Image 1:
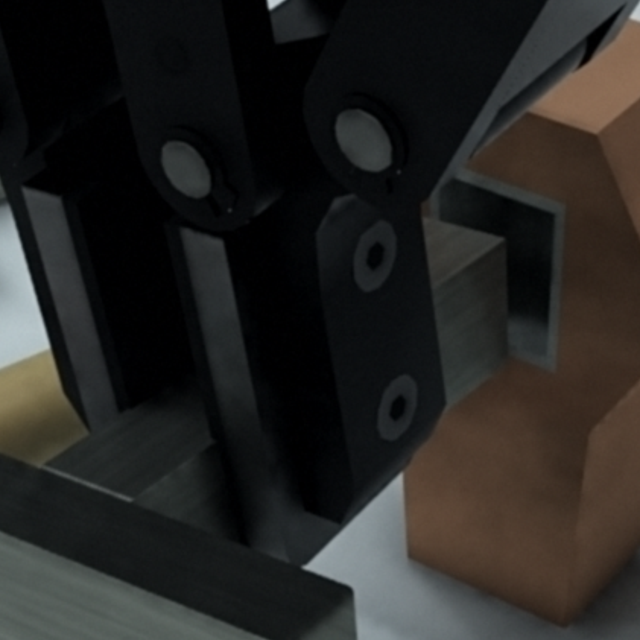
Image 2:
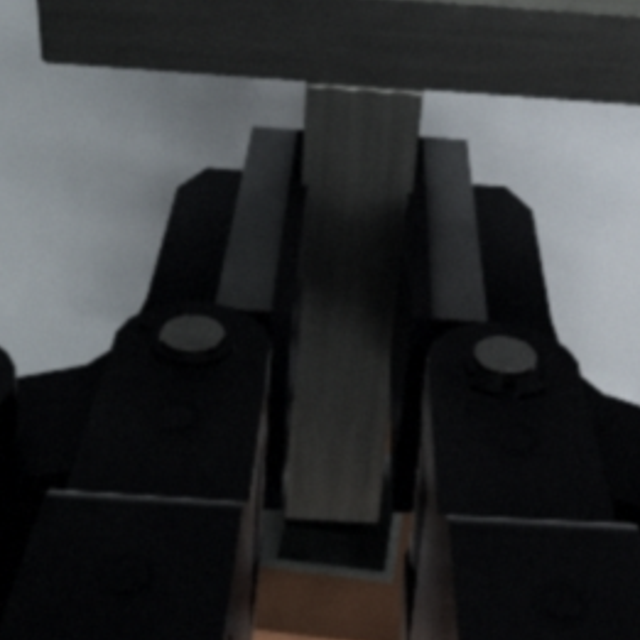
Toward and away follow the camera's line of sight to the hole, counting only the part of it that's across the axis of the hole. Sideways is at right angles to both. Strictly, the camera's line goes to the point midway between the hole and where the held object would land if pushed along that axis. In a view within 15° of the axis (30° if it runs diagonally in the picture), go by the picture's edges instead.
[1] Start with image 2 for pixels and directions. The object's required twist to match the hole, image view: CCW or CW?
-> CW
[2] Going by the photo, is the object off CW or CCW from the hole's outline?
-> It's off 6.1° CCW.
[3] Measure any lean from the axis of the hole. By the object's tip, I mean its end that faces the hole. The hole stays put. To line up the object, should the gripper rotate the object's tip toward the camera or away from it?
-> Rotate the tip 4.2° toward the camera.
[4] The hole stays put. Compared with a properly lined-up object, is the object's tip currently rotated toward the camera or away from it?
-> The tip is rotated 4.2° away from the camera.
